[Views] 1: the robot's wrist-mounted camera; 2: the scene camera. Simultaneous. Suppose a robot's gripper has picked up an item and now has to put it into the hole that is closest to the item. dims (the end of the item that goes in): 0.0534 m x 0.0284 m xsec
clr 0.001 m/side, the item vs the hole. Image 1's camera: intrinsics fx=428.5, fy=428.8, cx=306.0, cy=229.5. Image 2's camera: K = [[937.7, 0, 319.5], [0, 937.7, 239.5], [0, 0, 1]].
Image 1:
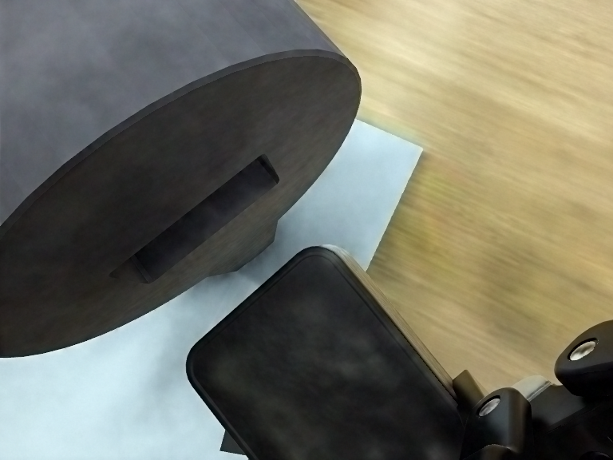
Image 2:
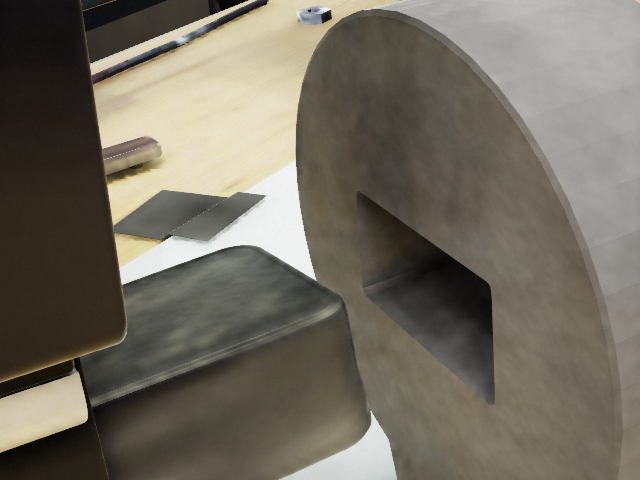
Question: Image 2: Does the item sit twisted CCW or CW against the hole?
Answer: It sits twisted 10° CCW.
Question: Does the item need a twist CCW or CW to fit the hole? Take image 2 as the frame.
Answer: It needs a 10° twist CW.
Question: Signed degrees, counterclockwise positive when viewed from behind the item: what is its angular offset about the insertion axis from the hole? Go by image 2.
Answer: +10
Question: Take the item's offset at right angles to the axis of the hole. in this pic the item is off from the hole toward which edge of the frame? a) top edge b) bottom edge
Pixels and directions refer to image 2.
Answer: a
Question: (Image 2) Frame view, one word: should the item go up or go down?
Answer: down
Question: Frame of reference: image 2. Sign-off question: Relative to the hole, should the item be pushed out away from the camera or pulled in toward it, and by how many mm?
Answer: Out away from the camera, 2 mm
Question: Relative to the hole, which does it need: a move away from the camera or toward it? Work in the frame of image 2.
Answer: away
